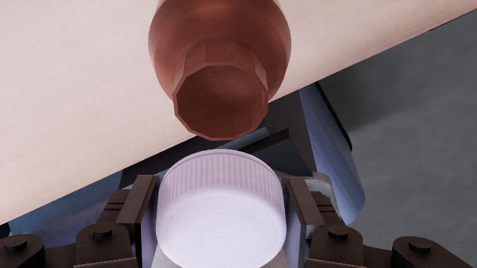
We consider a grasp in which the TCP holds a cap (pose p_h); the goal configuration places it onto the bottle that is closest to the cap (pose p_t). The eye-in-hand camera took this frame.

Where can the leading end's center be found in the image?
[220, 194]

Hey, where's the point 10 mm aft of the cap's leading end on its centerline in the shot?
[220, 216]

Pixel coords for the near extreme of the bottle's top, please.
[220, 60]

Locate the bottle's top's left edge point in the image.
[171, 103]

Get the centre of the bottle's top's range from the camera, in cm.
17.4 cm

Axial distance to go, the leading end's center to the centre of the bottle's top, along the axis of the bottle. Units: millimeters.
30 mm

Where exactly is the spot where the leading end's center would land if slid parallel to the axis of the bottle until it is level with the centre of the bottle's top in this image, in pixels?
[221, 139]

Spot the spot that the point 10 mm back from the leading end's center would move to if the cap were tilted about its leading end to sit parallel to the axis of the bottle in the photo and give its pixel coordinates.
[220, 217]

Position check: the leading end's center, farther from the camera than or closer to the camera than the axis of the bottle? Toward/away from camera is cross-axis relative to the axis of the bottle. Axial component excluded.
farther

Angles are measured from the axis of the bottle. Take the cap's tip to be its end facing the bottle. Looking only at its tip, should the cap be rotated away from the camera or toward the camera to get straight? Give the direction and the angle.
Toward the camera, 2°

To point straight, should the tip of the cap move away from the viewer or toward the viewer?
toward

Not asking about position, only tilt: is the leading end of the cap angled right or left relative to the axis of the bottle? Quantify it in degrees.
0°
